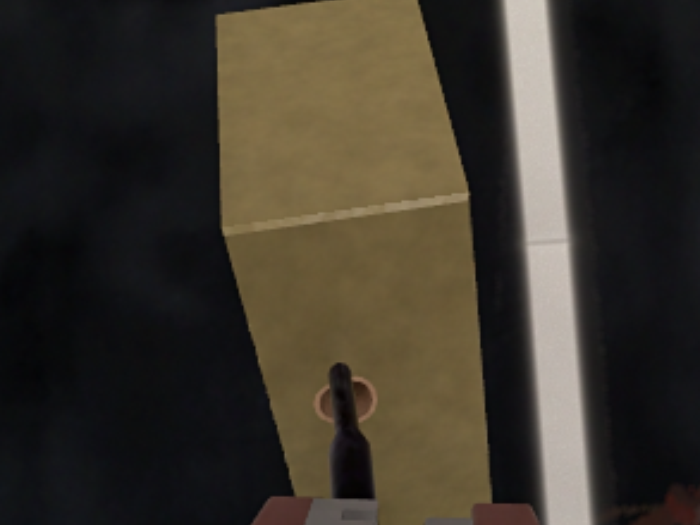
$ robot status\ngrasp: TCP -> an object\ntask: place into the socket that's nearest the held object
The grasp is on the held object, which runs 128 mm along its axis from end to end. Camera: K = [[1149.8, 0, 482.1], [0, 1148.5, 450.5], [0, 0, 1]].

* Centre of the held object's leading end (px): (339, 373)
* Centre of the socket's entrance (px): (347, 400)
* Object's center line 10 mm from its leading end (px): (350, 452)
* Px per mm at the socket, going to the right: 10.6
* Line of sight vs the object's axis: 42°
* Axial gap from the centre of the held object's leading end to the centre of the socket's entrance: 2.5 mm
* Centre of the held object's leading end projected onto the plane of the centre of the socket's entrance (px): (337, 354)
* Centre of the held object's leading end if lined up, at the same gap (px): (349, 419)
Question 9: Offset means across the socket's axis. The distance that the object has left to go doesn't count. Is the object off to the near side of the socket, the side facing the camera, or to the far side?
near
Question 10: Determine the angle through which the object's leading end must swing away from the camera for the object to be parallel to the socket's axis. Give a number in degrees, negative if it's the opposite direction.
-2
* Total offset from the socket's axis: 6.1 mm
